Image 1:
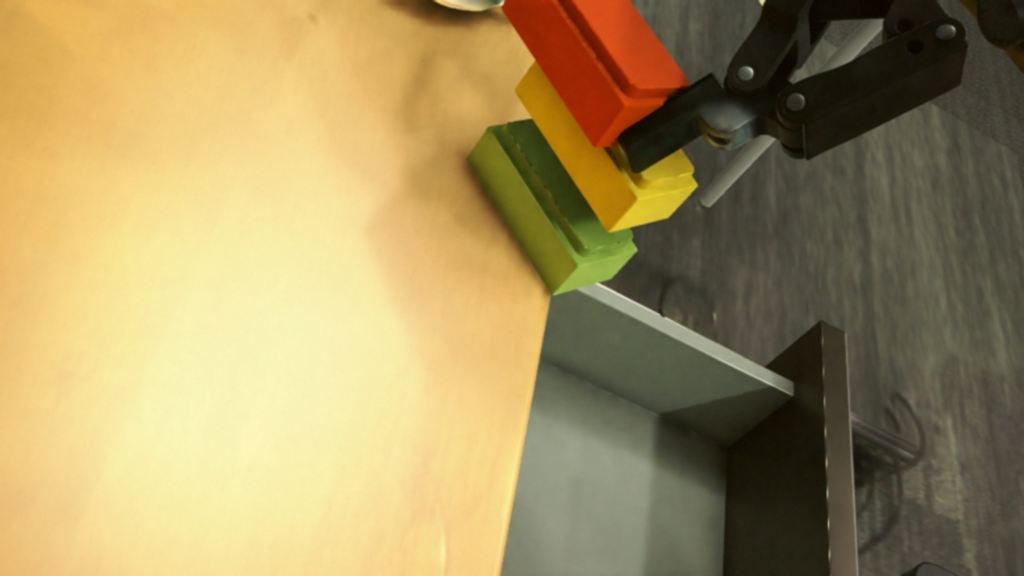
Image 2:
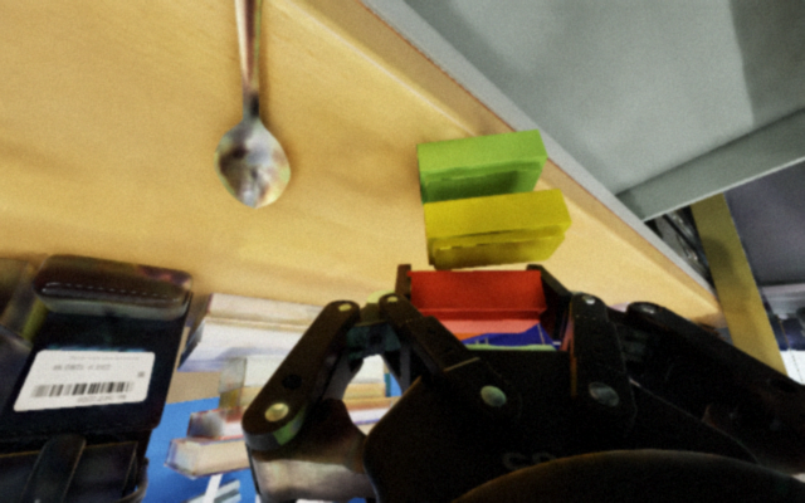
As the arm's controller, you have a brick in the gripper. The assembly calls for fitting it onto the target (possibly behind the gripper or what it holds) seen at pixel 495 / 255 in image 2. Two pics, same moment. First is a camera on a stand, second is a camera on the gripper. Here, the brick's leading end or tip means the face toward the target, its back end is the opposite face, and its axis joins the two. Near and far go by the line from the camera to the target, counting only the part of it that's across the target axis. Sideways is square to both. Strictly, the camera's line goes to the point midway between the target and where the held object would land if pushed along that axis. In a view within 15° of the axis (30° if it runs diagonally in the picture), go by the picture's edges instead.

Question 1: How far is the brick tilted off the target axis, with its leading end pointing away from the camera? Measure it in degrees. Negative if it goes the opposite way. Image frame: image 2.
1
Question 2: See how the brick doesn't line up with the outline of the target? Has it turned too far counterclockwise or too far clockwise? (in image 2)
clockwise
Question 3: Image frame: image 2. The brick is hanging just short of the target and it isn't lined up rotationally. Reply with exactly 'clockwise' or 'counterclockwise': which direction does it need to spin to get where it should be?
counterclockwise
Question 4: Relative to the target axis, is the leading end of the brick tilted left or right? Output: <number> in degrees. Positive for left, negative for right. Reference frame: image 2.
-3
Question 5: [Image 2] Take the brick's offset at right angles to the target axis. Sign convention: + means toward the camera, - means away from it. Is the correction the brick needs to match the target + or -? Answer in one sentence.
The correction is +.
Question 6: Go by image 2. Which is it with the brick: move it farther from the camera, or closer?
Move it closer to the camera, 14.7 mm.
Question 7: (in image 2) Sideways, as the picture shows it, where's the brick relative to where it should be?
Too far left
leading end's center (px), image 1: (581, 75)
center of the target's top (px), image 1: (626, 110)
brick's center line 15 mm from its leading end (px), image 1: (603, 41)
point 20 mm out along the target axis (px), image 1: (659, 70)
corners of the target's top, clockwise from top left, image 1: (554, 48), (607, 43), (698, 172), (647, 183)
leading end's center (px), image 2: (467, 282)
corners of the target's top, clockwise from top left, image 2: (433, 249), (568, 235), (548, 260), (434, 271)
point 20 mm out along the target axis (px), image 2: (503, 295)
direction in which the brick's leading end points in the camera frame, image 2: [0.00, -0.89, 0.45]
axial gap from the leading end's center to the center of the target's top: 5.9 mm
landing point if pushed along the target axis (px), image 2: (465, 271)
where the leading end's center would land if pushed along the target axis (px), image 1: (572, 87)
